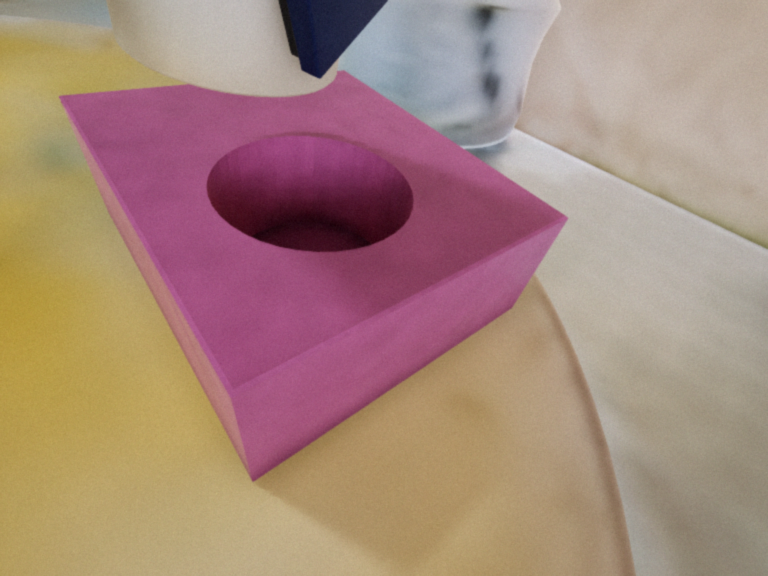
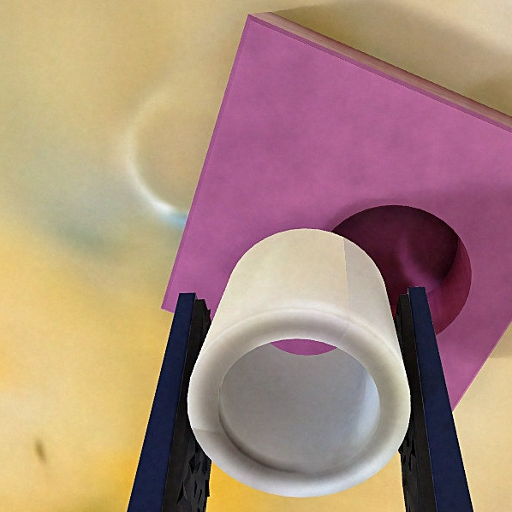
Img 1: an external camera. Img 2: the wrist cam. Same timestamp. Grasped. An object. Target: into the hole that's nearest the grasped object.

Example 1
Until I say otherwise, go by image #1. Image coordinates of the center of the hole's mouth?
(315, 184)
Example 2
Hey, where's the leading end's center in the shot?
(235, 52)
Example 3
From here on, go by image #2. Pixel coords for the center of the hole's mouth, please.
(390, 281)
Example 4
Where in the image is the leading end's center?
(306, 304)
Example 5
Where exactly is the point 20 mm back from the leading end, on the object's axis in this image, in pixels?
(303, 341)
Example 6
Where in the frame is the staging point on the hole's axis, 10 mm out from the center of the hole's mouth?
(391, 296)
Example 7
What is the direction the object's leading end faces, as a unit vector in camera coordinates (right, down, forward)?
[0.02, -0.43, 0.90]
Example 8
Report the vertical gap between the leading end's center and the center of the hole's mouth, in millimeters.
20.4 mm
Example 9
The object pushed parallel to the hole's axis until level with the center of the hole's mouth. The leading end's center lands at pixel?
(313, 272)
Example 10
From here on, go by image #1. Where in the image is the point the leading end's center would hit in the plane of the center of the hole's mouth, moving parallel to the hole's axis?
(245, 145)
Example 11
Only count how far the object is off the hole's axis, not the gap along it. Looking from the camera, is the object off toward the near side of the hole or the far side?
Far side
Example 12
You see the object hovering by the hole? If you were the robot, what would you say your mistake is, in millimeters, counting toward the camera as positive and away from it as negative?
-16.3 mm
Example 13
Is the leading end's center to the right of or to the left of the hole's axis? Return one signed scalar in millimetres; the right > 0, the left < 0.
-15.9
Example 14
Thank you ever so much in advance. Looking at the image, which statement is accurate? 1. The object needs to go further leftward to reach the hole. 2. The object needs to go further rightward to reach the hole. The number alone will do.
2
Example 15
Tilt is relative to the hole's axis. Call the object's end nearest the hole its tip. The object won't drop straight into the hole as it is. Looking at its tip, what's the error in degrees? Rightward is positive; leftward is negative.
-4°
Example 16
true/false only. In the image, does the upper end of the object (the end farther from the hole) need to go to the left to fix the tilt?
true
